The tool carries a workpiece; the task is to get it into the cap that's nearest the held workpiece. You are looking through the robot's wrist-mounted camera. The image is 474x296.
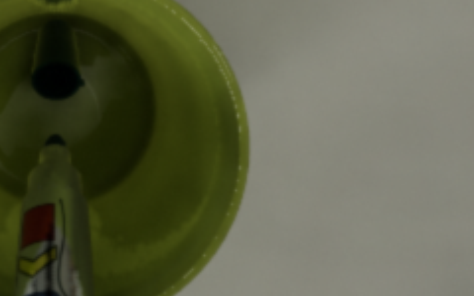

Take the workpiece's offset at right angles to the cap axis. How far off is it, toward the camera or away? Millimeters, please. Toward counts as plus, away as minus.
+2.0 mm
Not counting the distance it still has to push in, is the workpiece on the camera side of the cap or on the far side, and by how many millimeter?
On the camera side, 2.0 mm.
